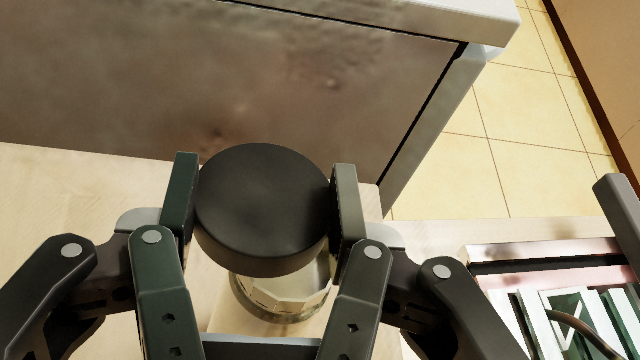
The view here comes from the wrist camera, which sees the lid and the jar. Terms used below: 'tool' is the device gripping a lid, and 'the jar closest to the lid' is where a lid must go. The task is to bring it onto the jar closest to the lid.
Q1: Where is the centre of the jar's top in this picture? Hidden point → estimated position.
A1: (290, 255)
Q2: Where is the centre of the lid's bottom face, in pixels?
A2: (260, 218)
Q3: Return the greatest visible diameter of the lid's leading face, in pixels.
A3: 138 px
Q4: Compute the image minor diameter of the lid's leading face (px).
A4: 112 px
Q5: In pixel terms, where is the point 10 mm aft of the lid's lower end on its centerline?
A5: (264, 201)
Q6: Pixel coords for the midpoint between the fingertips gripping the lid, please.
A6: (265, 176)
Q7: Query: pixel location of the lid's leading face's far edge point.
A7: (282, 169)
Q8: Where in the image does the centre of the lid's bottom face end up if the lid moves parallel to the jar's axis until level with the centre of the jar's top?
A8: (243, 264)
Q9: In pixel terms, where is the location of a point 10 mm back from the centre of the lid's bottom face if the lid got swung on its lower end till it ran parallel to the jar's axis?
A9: (266, 202)
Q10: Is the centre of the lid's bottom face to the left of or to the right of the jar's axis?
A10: Left
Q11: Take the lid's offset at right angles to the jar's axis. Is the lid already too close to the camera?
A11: Yes
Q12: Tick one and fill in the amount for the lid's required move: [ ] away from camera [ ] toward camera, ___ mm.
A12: Away from camera, 12 mm
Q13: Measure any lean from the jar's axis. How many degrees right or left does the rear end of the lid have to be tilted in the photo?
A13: 5.2° right.
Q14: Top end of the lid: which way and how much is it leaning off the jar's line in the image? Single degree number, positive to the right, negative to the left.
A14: -5.2°
